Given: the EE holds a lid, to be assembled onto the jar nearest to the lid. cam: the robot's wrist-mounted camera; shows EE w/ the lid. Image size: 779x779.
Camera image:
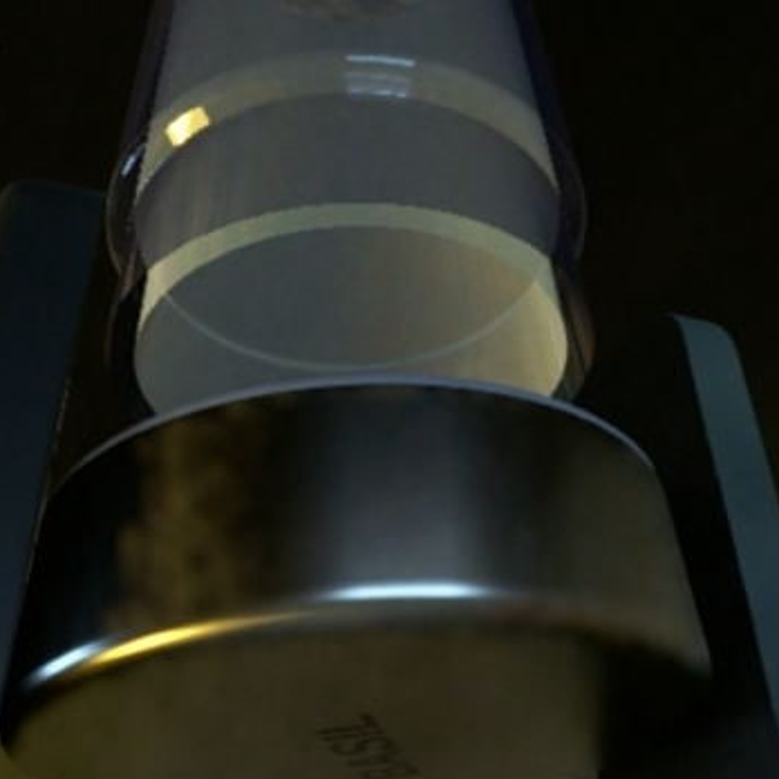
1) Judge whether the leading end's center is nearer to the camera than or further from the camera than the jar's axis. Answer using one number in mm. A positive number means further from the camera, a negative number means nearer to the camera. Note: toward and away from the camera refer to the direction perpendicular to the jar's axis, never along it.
2.3

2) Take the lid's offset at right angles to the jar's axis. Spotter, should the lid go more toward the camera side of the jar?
Yes
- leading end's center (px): (360, 542)
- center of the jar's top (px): (352, 265)
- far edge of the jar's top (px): (356, 395)
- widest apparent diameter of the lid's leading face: 622 px
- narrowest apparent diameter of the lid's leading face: 276 px
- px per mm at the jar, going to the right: 10.9
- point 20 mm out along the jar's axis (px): (357, 459)
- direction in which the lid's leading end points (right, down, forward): [-0.08, -0.74, 0.67]
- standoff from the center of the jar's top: 25.6 mm
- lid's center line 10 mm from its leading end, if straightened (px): (364, 684)
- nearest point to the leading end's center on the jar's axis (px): (359, 529)
